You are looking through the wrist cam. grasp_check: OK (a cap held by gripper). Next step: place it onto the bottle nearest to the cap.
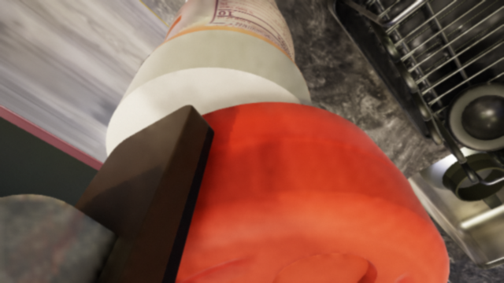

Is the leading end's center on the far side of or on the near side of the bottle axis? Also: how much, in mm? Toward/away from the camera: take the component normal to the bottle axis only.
7 mm to the far side

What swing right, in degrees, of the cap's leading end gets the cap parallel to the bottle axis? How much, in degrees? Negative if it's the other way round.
+4

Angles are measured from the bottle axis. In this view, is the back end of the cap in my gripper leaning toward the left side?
No

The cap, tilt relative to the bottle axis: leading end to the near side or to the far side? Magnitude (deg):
3° to the far side

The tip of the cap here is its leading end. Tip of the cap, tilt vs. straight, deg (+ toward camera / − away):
-3°

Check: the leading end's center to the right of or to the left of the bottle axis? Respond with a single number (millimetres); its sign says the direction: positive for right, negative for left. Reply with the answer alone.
+14

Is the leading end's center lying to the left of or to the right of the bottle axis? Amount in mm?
14 mm right

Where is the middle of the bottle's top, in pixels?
(217, 164)

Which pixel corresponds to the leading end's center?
(261, 208)

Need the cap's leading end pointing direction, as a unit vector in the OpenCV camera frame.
[-0.09, -0.55, 0.83]

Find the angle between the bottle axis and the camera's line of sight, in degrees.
42

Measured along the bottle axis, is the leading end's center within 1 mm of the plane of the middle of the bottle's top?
No

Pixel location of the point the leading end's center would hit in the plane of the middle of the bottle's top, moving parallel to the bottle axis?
(260, 180)

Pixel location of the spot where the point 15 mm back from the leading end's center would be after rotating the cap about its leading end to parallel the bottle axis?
(264, 253)
